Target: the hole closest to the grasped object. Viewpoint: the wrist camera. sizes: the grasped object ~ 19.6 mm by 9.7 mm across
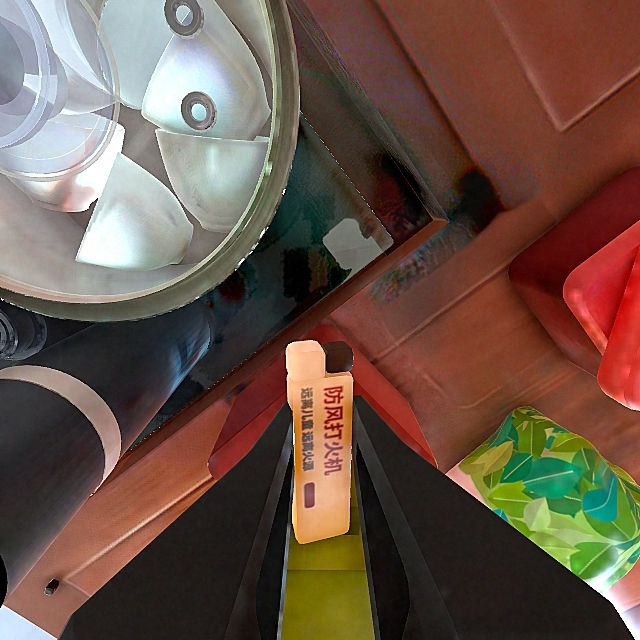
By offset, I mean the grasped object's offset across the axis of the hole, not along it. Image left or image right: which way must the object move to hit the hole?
Image right
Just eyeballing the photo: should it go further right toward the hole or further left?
It should go further right.
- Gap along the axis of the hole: 1 mm
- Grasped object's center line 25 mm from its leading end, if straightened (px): [321, 473]
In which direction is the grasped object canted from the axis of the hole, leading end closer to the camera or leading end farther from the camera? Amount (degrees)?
0°
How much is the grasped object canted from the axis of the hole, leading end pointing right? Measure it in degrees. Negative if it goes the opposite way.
1
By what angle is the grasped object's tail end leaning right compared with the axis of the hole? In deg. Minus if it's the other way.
-1
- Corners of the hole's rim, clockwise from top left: [305, 506], [362, 506], [366, 535], [304, 534]
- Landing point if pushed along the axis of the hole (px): [320, 531]
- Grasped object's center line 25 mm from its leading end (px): [320, 473]
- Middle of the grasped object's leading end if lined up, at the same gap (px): [334, 517]
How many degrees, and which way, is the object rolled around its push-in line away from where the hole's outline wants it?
15° counterclockwise.
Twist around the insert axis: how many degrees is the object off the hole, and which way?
15°, counterclockwise
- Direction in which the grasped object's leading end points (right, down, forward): [0.01, 0.95, 0.30]
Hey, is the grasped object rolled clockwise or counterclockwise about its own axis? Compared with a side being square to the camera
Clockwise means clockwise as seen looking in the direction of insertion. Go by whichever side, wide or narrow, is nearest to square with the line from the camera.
Counterclockwise
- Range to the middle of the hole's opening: 15.0 cm
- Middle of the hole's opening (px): [334, 520]
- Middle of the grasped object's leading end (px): [320, 529]
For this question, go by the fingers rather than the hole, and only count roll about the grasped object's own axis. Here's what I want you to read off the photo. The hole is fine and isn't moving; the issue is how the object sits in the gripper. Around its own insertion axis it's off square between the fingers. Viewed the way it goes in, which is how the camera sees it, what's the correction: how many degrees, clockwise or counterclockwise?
14 degrees clockwise
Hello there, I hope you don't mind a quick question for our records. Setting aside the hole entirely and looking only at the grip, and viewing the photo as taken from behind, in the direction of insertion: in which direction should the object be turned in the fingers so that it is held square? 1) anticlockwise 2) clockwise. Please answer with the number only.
2
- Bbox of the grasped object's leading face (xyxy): [293, 512, 349, 547]
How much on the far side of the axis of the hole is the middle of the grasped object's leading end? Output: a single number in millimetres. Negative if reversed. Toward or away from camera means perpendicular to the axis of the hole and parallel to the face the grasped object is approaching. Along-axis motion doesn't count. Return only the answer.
-5
